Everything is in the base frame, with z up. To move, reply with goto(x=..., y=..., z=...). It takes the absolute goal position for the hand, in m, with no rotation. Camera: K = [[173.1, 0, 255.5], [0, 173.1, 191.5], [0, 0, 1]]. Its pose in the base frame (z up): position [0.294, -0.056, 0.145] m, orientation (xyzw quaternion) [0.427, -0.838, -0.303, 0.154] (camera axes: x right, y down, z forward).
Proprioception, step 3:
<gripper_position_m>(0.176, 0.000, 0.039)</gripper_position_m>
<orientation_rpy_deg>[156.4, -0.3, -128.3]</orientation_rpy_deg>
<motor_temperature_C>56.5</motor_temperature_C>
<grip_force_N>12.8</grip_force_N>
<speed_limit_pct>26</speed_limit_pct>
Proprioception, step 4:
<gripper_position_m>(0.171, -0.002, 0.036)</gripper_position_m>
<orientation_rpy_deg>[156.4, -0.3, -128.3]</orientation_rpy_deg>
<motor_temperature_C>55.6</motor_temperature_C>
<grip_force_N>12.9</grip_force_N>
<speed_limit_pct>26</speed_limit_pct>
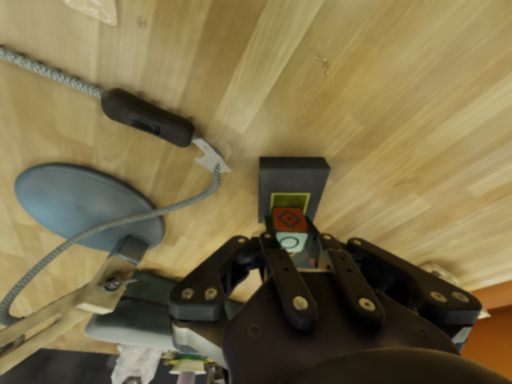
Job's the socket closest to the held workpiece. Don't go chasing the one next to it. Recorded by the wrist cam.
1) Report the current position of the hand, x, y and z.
(0.171, -0.002, 0.036)

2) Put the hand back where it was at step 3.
goto(x=0.176, y=0.000, z=0.039)

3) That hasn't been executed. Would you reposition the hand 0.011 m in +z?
goto(x=0.171, y=-0.002, z=0.047)

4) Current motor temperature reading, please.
55.6 C
